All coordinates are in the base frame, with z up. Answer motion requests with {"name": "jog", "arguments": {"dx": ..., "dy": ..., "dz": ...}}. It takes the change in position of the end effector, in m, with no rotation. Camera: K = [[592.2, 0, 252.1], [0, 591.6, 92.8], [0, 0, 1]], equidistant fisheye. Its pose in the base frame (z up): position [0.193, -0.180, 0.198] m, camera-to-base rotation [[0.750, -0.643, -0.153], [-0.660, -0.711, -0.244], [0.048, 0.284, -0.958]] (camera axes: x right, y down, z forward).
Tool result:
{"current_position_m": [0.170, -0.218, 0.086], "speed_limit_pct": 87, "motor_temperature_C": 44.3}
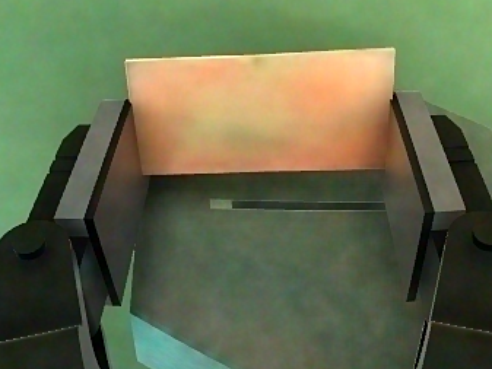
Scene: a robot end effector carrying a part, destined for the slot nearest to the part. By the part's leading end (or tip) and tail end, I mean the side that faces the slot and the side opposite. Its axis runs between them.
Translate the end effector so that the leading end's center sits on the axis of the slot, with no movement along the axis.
{"name": "jog", "arguments": {"dx": 0.015, "dy": -0.015, "dz": -0.001}}
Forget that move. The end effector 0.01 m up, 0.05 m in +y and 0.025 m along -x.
{"name": "jog", "arguments": {"dx": -0.025, "dy": 0.050, "dz": 0.010}}
